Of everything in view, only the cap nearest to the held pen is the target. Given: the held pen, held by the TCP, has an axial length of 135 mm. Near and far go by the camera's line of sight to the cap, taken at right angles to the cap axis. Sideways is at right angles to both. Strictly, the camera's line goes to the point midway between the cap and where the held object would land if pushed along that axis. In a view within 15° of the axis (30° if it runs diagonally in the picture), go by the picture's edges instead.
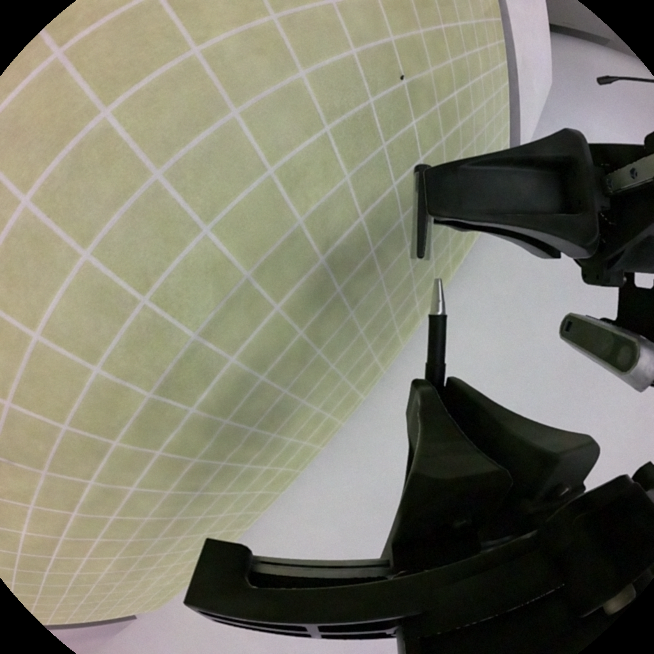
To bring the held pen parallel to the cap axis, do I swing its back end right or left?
Left
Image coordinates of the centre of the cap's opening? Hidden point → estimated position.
(420, 259)
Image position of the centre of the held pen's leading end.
(437, 278)
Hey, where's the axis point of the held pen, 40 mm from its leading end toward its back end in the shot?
(435, 370)
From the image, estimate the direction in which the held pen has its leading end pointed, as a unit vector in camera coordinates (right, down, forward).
[0.00, -1.00, -0.09]
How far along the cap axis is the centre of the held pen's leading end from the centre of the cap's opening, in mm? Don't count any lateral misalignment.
7.4 mm
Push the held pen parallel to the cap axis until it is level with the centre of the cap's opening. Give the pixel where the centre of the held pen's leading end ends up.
(439, 261)
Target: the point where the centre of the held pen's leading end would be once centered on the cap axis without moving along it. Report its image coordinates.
(418, 276)
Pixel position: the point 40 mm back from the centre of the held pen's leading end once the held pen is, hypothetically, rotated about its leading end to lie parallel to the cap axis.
(426, 367)
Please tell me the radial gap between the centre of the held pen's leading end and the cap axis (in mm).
9.4 mm
